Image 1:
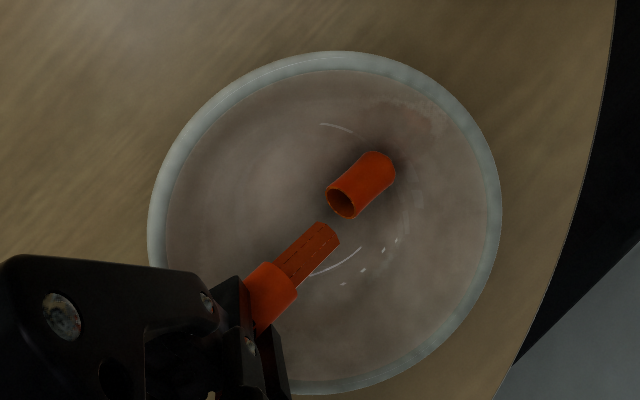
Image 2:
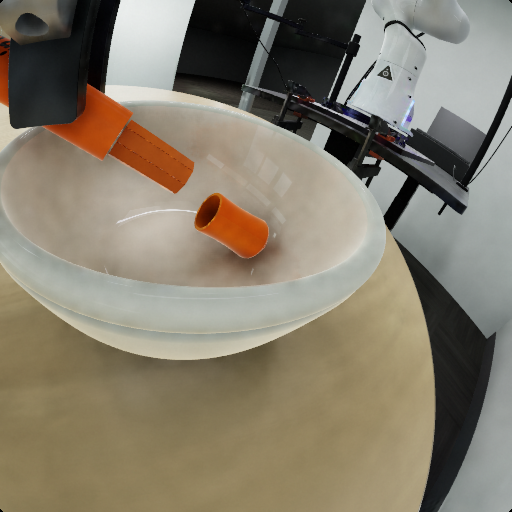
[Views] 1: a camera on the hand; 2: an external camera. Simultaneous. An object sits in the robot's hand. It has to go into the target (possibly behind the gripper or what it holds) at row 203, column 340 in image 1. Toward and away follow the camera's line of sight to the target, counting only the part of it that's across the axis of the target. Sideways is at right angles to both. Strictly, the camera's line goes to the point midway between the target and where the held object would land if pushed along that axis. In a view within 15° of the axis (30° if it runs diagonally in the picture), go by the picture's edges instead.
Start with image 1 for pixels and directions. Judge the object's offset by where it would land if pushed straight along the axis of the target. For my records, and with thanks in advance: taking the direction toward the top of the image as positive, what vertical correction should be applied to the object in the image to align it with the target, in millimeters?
+6 mm

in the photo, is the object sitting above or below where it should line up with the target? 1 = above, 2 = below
2

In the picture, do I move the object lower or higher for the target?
Move it higher in the picture.

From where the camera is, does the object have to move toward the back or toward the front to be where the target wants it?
back

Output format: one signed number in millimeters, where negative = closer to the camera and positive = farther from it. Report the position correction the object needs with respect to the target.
5
